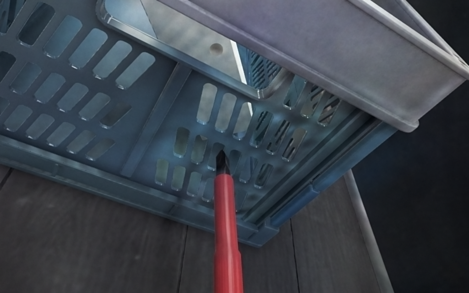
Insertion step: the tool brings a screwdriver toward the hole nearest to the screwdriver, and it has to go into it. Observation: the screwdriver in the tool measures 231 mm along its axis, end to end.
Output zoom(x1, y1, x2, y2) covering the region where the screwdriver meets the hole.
zoom(90, 30, 300, 240)
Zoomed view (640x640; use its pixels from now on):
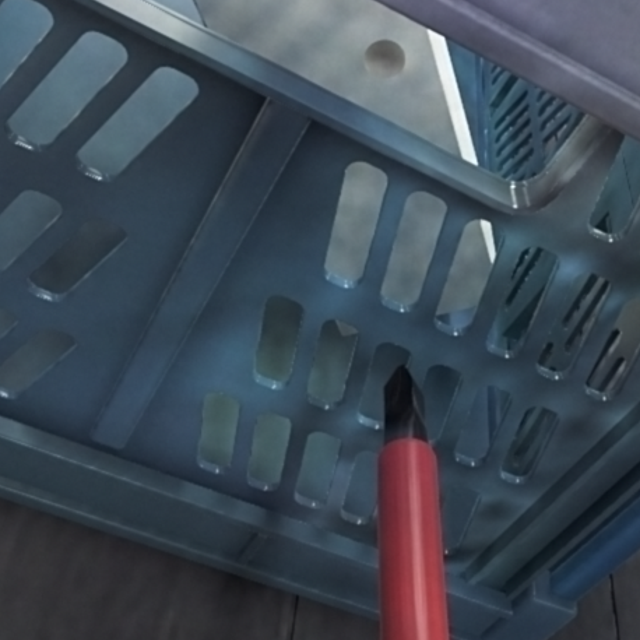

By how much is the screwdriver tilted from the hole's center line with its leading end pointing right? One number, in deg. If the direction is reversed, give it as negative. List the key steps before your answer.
Leading end at (402, 367)
30 mm back along its center line: (410, 555)
If it were straight, that would be at (413, 554)
The difference has a component of 3.5 px left
At about 8.62 px/mm, that's 3.5 / 8.62 = 0.4 mm
Its back end leans asin(0.4 / 30) = 1° that way, so its leading end points right
Answer: +1

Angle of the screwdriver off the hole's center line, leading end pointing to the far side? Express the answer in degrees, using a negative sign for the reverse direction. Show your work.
Leading end at (402, 367)
30 mm back along its center line: (410, 555)
If it were straight, that would be at (413, 554)
The difference has a component of 0.9 px to the far side
At about 4.82 px/mm, that's 0.9 / 4.82 = 0.2 mm
Its back end leans asin(0.2 / 30) = 0° that way
Answer: 0

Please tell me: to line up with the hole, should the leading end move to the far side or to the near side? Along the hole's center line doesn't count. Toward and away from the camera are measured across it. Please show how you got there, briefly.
Leading end at (402, 367), hole at (384, 59)
Gap along the axis ≈ 84.4 mm
Pushed straight in, it lands at (383, 49)
Its miss has a component of 10.3 px to the near side
Scale that way ≈ 4.69 px/mm
Offset = 10.3 / 4.69 = 2.2 mm
Answer: far side

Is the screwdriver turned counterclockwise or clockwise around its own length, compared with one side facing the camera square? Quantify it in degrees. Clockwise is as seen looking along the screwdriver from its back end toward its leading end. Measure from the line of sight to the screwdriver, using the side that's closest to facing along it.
counterclockwise, 21 degrees
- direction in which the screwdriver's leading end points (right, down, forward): [-0.06, -0.72, 0.69]
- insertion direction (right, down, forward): [-0.07, -0.72, 0.69]
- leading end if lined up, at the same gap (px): (404, 378)
